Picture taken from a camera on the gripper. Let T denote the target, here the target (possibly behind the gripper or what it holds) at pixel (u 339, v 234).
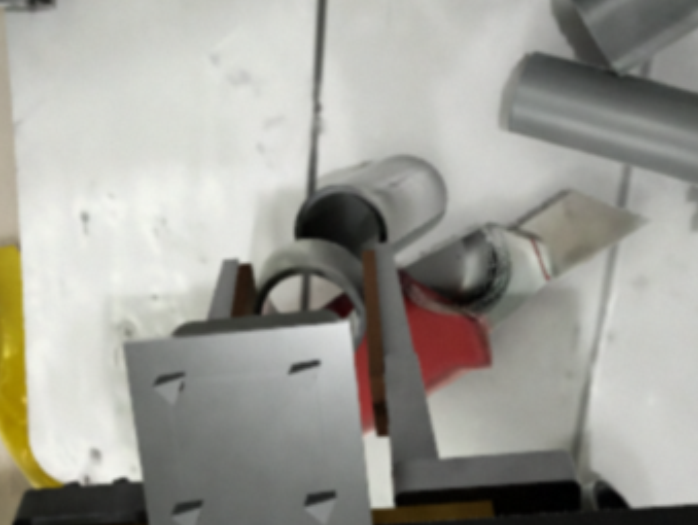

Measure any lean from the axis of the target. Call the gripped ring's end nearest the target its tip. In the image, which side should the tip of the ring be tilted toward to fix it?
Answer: Right
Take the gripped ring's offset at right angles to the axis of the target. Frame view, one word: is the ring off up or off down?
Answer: down
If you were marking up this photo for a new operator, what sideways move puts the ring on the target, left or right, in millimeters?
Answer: Right, 1.1 mm
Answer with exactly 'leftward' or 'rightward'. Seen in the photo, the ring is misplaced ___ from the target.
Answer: leftward
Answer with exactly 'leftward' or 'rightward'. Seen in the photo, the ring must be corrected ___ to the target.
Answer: rightward
